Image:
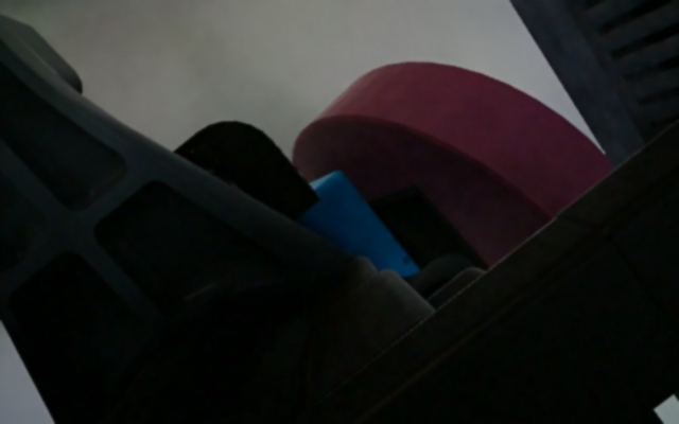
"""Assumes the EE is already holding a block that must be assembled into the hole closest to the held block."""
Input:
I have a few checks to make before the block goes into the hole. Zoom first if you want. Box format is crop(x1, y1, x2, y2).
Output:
crop(240, 20, 630, 410)
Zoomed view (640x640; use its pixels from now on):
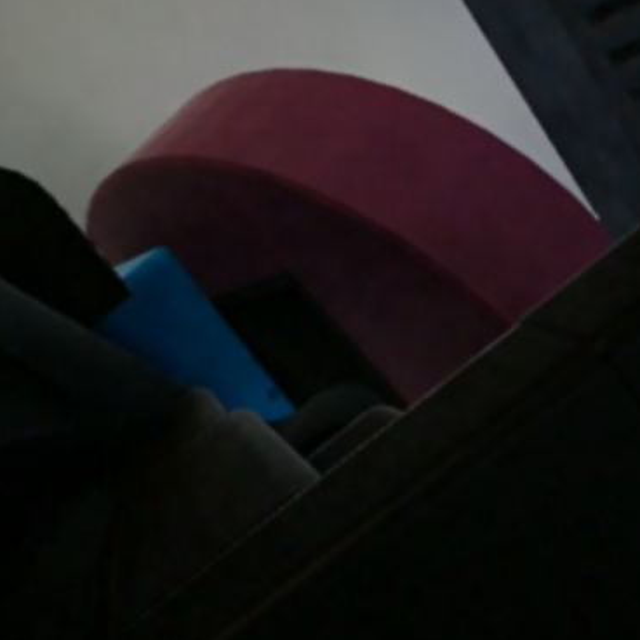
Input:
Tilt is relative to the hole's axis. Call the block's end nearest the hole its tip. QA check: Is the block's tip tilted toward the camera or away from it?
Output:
The tip is tilted 7° toward the camera.
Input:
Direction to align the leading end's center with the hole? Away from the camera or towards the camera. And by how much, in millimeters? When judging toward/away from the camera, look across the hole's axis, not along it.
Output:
away, 8 mm
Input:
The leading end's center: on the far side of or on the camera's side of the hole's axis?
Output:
camera's side
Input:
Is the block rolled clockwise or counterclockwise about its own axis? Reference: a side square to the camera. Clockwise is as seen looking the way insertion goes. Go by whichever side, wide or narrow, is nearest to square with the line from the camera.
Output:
clockwise
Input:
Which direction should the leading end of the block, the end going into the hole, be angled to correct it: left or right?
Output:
left
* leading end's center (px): (204, 353)
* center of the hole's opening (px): (302, 396)
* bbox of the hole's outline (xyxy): [170, 285, 466, 484]
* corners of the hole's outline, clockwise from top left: (170, 325), (290, 285), (466, 484), (310, 476)
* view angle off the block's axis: 74°
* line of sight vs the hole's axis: 65°
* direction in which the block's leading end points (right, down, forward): [0.72, -0.64, 0.27]
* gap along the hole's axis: 10 mm
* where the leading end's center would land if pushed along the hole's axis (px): (233, 320)
